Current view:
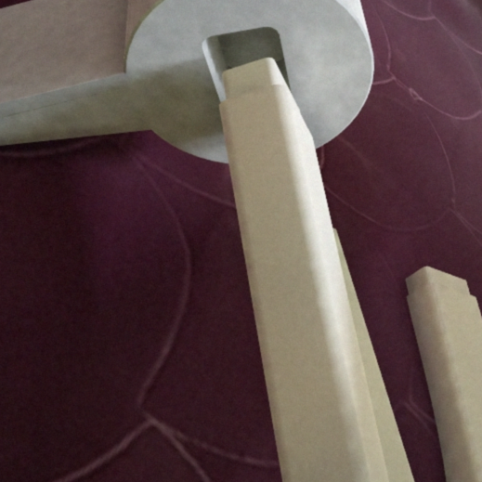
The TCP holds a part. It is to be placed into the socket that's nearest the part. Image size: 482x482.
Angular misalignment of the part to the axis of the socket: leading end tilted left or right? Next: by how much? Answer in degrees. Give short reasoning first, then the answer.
Leading end at (263, 93)
50 mm back along its center line: (292, 240)
If it were straight, that would be at (276, 222)
The difference has a component of 15.3 px right
At about 3.58 px/mm, that's 15.3 / 3.58 = 4.3 mm
Its rear end leans asin(4.3 / 50) = 5° that way, so its leading end points left
So: Left, 5 degrees
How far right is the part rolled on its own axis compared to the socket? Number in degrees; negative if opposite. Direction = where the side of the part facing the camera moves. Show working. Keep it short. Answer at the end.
Across its leading end, its midline runs from (239, 101) to (287, 86)
Matched to the socket, that would run from (238, 99) to (288, 88)
So it's rolled about 9° left
So: -9
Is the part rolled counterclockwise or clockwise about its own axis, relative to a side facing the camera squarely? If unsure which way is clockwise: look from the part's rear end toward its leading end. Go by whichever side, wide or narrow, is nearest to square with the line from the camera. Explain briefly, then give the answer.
Across its leading end, its midline runs from (239, 101) to (287, 86)
Square to the camera, that would run from (237, 98) to (288, 89)
So it's rolled about 11° counterclockwise
So: Counterclockwise
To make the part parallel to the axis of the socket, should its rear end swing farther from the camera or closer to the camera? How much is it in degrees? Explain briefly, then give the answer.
If it were straight, the part would be seen about 43° from end-on
It's seen about 56° from end-on
Its rear end leans 56 - 43 = 13° farther from the camera, so its leading end points closer to the camera
So: Closer, 13 degrees
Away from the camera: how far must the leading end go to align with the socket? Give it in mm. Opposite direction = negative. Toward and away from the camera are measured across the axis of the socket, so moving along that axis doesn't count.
0.1
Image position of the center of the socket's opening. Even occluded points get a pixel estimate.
(252, 84)
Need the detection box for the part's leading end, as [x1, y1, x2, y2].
[219, 55, 301, 126]
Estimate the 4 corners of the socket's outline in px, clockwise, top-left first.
(198, 38), (277, 24), (297, 122), (231, 134)
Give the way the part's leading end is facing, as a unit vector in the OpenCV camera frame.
[-0.20, -0.92, 0.33]
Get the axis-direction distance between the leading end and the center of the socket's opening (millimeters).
5.0 mm
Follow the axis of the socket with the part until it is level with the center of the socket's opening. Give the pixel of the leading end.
(262, 83)
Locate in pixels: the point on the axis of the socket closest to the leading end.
(253, 94)
